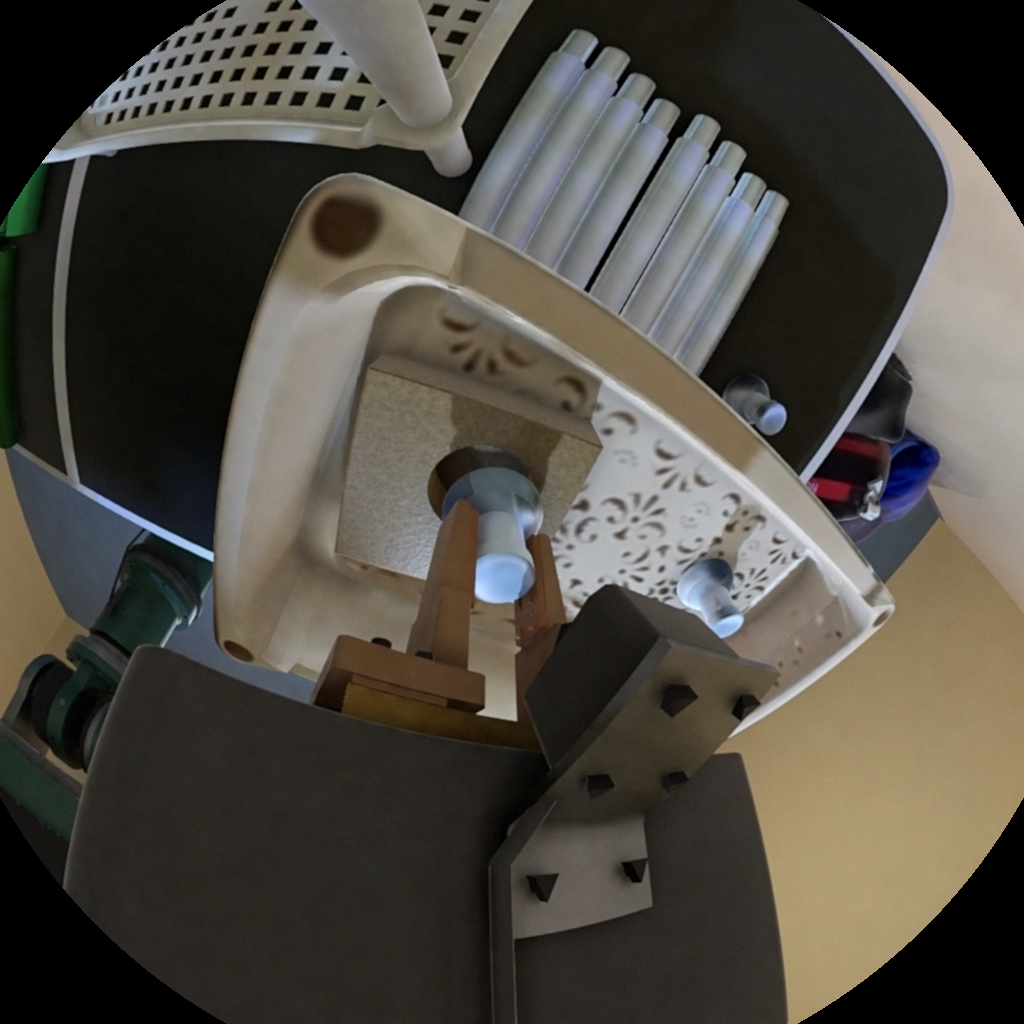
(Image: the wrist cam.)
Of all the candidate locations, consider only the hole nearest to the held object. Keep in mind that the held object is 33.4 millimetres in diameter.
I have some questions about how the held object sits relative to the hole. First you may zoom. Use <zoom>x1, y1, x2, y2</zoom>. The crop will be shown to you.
<zoom>360, 360, 620, 620</zoom>
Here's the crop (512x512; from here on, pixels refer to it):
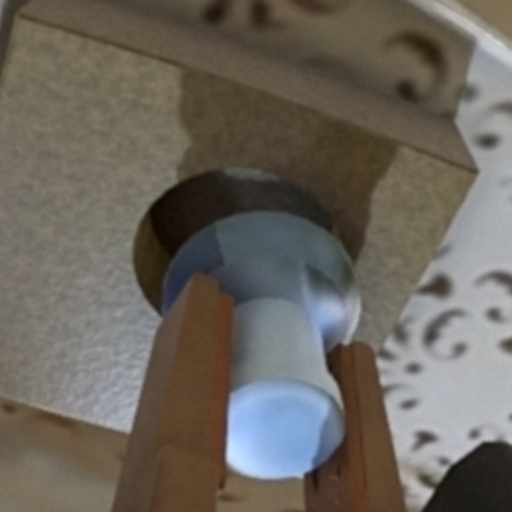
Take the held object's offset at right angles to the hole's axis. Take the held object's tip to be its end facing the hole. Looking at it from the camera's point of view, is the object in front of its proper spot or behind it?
behind
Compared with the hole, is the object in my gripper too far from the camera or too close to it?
It's too far from the camera.
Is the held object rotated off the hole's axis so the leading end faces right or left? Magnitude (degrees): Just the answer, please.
5° left
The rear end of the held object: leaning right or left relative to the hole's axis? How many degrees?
5° right
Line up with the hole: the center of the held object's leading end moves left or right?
left
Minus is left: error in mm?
4.4 mm
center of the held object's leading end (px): (260, 297)
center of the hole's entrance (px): (237, 263)
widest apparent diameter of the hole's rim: 211 px
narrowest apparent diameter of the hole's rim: 178 px
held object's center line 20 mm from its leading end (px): (269, 371)
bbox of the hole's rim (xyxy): [132, 167, 342, 346]
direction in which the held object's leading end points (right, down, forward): [-0.11, -0.57, 0.82]
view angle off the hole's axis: 32°
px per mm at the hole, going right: 5.6
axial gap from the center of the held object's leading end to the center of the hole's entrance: 7.2 mm
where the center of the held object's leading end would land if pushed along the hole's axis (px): (261, 274)
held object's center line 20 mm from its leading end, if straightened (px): (258, 372)
